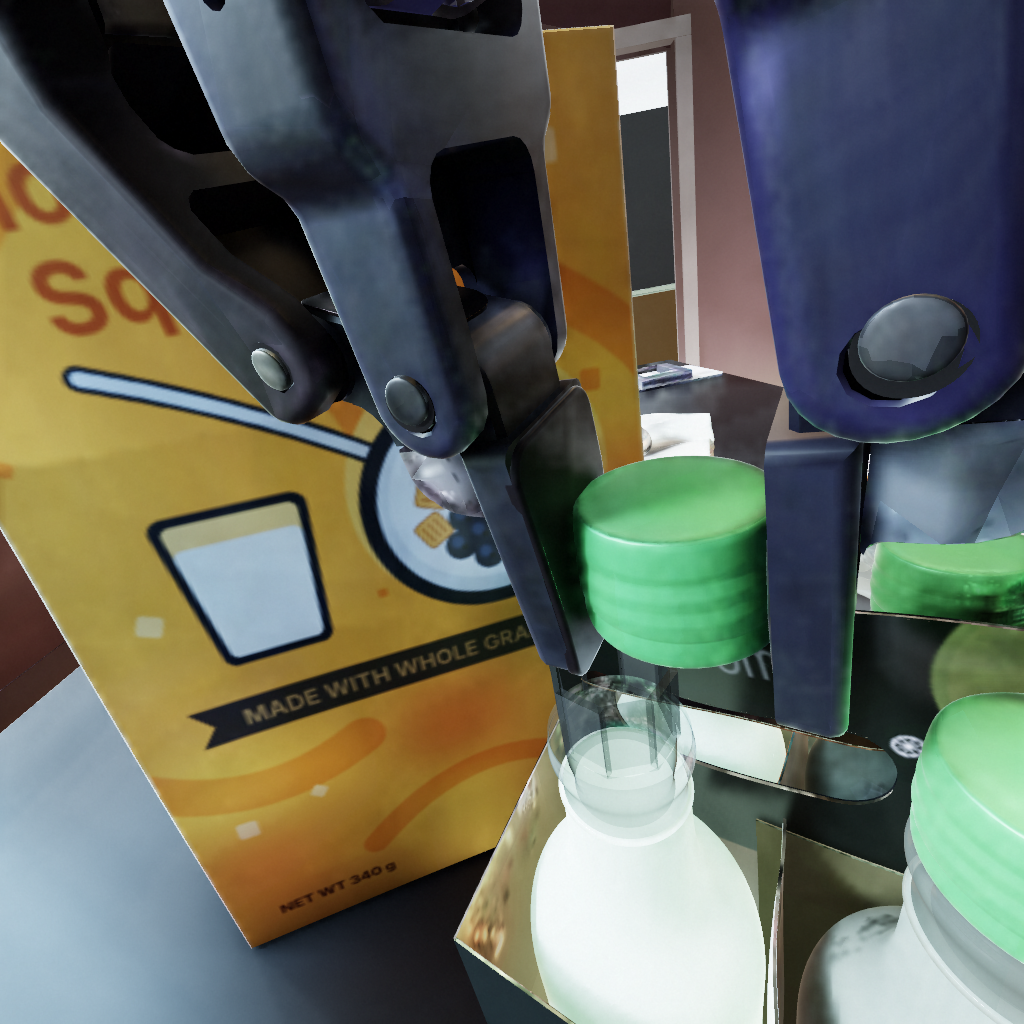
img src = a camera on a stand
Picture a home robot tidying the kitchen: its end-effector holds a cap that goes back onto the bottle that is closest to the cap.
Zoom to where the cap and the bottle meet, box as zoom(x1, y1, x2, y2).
zoom(424, 380, 1024, 980)
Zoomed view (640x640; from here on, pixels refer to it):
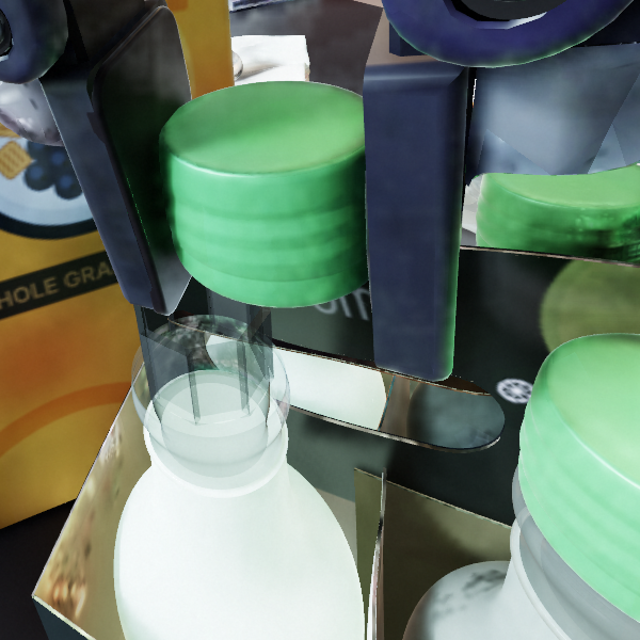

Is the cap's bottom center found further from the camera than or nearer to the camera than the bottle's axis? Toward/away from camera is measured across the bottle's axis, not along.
Nearer

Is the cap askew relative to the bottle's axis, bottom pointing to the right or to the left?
Right

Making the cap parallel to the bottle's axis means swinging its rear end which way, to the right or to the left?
Right

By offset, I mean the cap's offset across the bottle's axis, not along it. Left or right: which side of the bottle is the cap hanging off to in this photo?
right

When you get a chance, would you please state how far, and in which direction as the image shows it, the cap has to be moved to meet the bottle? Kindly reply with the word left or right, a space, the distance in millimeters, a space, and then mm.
left 11.0 mm

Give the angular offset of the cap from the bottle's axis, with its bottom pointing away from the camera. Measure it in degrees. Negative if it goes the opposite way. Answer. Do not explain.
4

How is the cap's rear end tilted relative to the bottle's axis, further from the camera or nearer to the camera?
Nearer
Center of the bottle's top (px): (198, 303)
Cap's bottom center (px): (273, 239)
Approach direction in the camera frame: [0.17, 0.91, 0.38]
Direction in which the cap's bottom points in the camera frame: [0.22, 0.88, 0.43]
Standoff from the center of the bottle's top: 15.0 mm
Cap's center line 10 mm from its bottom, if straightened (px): (269, 171)
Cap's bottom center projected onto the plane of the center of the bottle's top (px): (277, 328)
